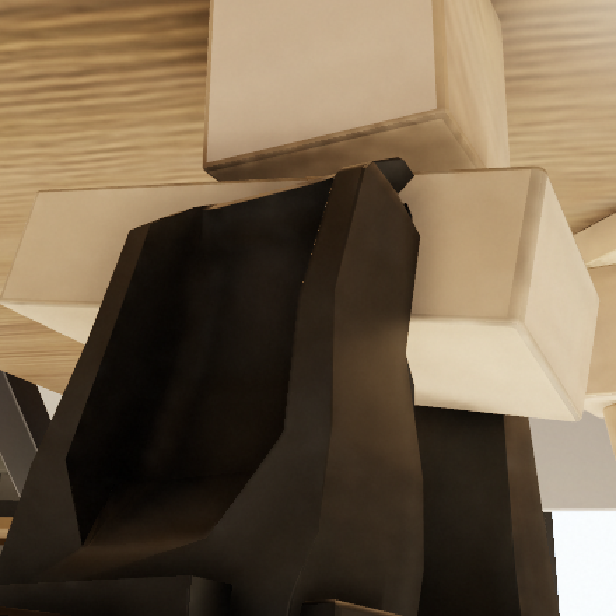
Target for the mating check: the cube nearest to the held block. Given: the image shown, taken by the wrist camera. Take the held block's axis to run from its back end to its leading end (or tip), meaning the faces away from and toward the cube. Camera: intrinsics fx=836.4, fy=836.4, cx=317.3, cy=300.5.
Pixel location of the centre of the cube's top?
[365, 194]
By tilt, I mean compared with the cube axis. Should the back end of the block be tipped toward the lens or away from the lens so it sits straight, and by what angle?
Away from the lens, 2.0°
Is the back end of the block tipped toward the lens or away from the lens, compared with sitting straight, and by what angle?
Toward the lens, 2.0°
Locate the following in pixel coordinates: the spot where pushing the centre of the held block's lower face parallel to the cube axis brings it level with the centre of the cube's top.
[309, 171]
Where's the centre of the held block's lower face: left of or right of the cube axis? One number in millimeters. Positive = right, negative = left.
-7
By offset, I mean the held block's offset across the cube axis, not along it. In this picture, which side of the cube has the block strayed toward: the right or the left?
It has strayed toward the left.
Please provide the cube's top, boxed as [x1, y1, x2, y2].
[194, 112, 517, 251]
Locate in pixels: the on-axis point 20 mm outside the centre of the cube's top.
[367, 351]
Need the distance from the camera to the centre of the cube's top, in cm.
10.5 cm
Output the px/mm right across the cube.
8.1
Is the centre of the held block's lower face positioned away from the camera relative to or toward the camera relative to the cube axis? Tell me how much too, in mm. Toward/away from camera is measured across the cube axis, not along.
toward, 6 mm
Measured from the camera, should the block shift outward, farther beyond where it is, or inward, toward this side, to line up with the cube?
Outward
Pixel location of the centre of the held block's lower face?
[309, 241]
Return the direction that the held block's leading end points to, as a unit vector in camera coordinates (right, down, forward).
[0.22, -0.92, 0.32]
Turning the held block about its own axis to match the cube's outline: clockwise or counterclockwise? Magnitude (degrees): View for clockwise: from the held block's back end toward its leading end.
clockwise, 2.0°
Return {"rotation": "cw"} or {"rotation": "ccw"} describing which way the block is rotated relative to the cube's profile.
{"rotation": "ccw"}
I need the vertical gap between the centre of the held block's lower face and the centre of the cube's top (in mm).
9 mm
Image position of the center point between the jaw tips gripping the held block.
[358, 277]
